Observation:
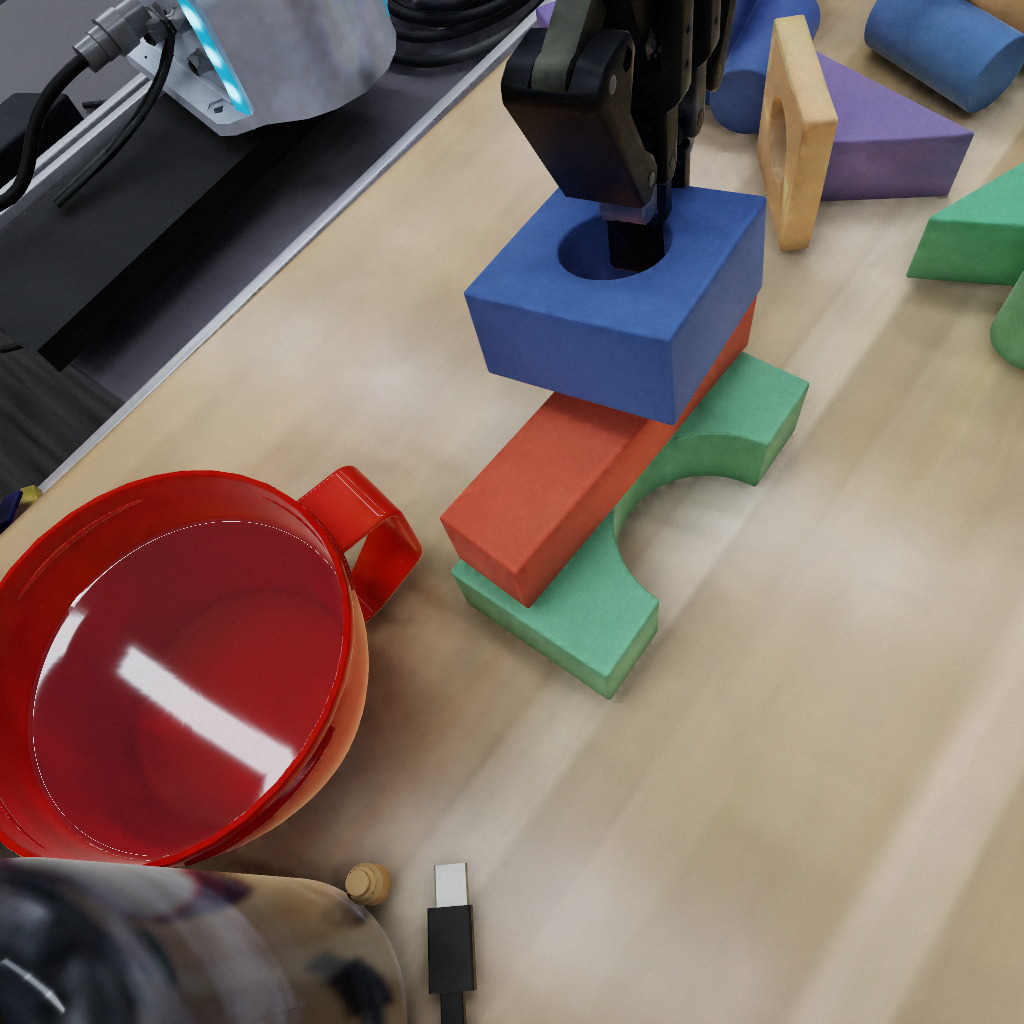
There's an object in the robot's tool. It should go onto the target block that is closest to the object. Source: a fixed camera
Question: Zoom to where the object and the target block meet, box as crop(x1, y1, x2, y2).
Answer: crop(350, 100, 970, 720)
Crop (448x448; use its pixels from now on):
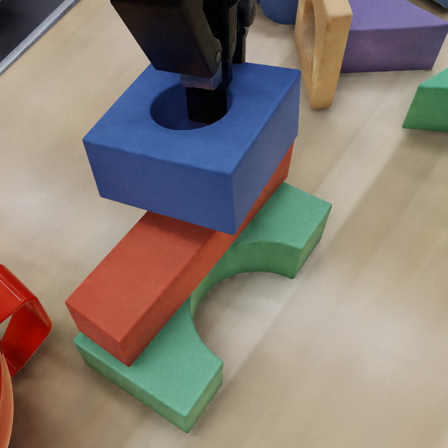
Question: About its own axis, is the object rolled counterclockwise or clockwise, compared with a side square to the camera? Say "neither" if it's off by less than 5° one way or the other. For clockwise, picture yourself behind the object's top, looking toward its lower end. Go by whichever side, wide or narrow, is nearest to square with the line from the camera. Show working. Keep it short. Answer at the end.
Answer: Across its lower end, its midline runs from (136, 151) to (268, 182)
Square to the camera, that would run from (126, 177) to (274, 154)
So it's rolled about 32° clockwise
Final answer: clockwise
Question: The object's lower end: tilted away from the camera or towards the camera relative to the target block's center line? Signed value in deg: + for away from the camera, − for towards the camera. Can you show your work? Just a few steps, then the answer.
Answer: Lower end at (198, 166)
30 mm back along its center line: (192, 116)
If it were straight, that would be at (197, 124)
The difference has a component of 9.3 px away from the camera
At about 1.63 px/mm, that's 9.3 / 1.63 = 5.7 mm
Its top leans asin(5.7 / 30) = 11° that way, so its lower end points towards the camera
Final answer: -11
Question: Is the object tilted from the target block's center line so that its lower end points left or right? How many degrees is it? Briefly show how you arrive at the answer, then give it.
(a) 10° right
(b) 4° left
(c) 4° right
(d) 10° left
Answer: Lower end at (198, 166)
30 mm back along its center line: (192, 116)
If it were straight, that would be at (197, 124)
The difference has a component of 4.5 px left
At about 2.18 px/mm, that's 4.5 / 2.18 = 2.1 mm
Its top leans asin(2.1 / 30) = 4° that way, so its lower end points right
Final answer: c
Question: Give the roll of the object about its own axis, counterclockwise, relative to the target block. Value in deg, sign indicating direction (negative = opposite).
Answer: 9
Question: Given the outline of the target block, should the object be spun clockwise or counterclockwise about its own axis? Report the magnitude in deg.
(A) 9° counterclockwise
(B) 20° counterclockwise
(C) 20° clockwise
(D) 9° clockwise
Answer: D
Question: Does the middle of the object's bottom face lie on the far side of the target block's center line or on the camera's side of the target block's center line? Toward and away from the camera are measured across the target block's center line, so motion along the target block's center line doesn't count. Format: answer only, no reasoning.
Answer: far side
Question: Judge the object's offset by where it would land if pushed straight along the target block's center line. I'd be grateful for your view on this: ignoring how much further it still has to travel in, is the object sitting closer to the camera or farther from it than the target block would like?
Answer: farther
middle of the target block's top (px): (185, 213)
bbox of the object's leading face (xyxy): [98, 109, 298, 237]
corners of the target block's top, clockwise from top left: (239, 105), (298, 133), (121, 343), (63, 301)
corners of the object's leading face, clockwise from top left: (170, 109), (298, 134), (234, 237), (98, 197)
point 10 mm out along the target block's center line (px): (185, 201)
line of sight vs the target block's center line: 35°
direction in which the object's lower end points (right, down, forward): [0.20, 0.60, 0.77]
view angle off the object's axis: 50°
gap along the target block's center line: 11.4 mm
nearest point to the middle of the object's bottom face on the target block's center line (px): (185, 200)
